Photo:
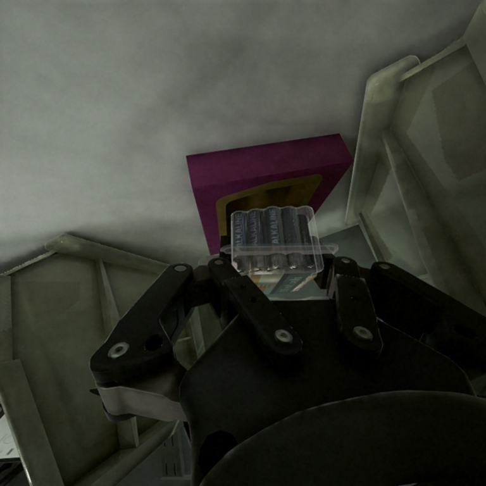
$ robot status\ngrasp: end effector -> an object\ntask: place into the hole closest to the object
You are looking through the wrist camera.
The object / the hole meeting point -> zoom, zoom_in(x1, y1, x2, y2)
zoom_in(170, 150, 360, 340)
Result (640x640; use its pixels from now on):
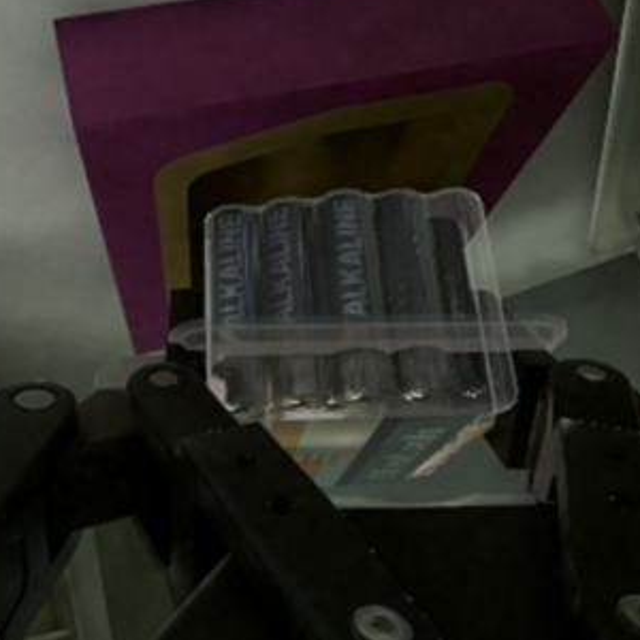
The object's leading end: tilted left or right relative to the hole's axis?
right
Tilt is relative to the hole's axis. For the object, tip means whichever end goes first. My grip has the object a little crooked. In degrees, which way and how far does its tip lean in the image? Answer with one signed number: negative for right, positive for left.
-11°
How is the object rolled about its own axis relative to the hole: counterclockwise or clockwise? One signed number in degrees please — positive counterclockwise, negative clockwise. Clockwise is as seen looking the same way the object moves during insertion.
1
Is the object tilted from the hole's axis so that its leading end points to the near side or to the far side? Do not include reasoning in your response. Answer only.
far side
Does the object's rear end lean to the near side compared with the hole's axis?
yes
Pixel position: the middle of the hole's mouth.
[312, 220]
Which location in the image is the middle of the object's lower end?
[325, 265]
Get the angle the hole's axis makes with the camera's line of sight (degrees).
64°
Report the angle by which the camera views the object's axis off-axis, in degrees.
63°
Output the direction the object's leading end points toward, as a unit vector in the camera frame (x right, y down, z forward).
[-0.03, -0.91, 0.41]
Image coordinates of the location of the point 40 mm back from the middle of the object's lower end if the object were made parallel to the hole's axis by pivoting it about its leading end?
[377, 432]
